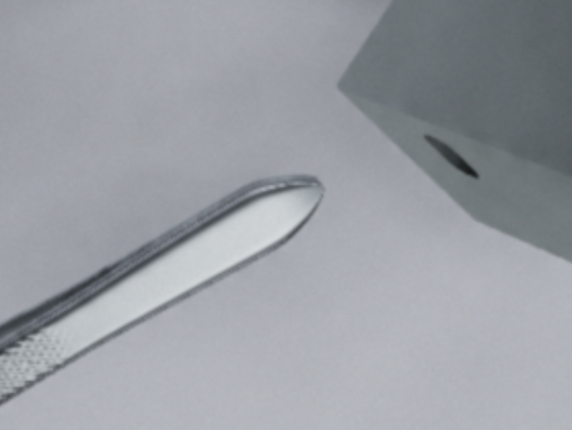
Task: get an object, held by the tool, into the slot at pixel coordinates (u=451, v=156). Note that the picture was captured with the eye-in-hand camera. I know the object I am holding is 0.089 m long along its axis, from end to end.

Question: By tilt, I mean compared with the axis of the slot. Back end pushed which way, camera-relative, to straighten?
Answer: Toward the camera.
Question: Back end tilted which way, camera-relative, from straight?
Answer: Away from the camera.
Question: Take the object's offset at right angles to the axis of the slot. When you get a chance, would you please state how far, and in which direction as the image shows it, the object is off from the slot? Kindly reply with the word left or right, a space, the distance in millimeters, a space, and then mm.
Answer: left 10 mm
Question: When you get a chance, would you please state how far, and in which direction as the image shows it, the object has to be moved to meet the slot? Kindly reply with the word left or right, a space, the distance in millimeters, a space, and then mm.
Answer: right 10 mm
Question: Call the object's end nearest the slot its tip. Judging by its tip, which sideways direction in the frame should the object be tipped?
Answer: Left
